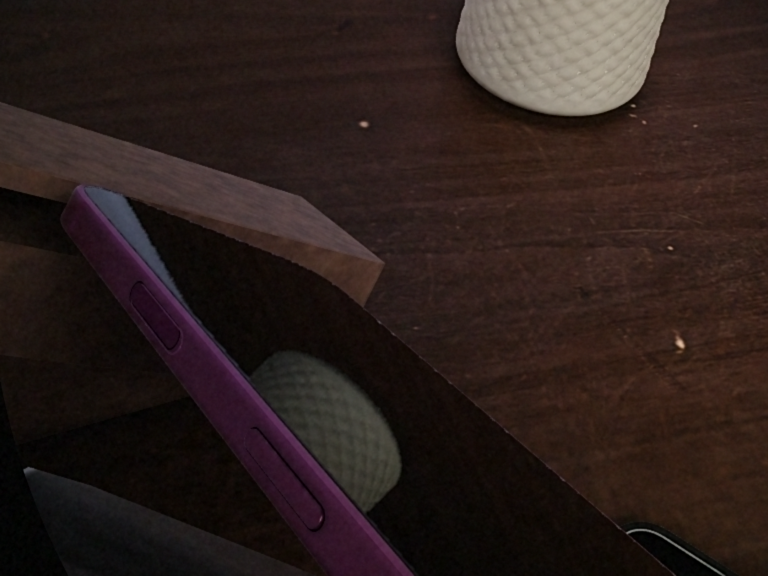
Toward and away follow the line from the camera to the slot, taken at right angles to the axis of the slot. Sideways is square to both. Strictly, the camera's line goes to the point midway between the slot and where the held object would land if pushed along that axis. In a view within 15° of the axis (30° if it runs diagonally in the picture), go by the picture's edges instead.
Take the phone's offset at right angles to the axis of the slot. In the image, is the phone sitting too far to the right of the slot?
Yes

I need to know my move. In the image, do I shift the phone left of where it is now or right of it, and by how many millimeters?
Left of it, 9.6 mm

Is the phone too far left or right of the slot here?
right

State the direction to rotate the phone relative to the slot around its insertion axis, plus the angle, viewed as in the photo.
counterclockwise, 6°

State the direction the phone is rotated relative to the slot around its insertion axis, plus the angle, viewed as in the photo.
clockwise, 6°

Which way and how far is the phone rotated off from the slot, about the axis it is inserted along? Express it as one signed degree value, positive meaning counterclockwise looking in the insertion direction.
-6°

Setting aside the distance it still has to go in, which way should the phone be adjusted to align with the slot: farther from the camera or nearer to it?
Farther
